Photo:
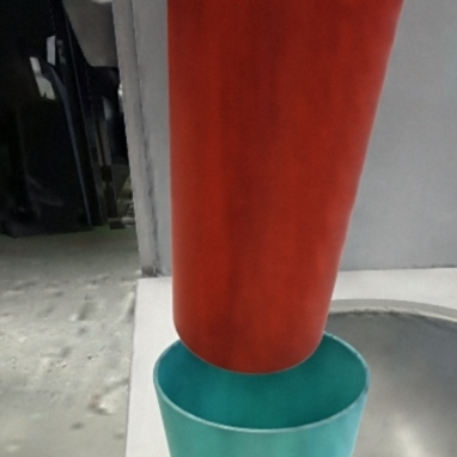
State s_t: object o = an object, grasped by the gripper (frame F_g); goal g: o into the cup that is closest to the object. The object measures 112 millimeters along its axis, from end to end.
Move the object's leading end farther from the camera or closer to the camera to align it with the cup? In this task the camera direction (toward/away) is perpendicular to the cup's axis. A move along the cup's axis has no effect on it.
closer
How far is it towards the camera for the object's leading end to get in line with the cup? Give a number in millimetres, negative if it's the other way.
+7.9
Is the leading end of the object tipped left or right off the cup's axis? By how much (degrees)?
left, 5 deg
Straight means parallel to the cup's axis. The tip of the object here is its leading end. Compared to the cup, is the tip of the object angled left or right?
Left.
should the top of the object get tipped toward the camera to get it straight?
no
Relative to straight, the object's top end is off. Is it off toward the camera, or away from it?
toward
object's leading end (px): [248, 323]
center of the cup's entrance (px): [262, 368]
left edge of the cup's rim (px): [157, 367]
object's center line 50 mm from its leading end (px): [274, 92]
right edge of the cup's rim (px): [365, 369]
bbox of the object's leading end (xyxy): [173, 276, 321, 377]
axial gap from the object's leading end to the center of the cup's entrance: 7.1 mm
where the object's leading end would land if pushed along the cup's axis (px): [248, 351]
